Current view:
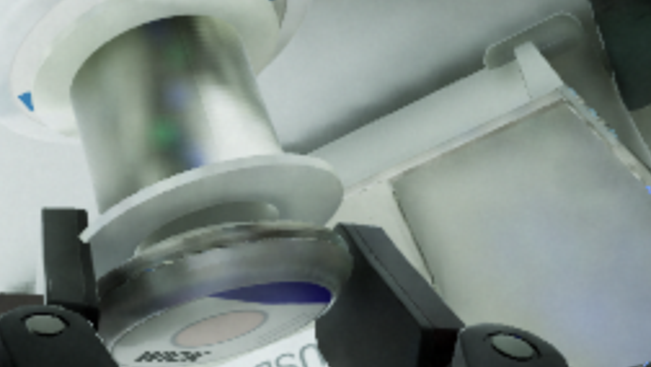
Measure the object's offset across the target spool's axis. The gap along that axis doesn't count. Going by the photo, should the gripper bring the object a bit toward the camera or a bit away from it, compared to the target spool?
A bit toward the camera, 5.9 mm.
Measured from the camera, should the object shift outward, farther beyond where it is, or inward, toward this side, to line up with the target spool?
Inward
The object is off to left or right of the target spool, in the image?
Left
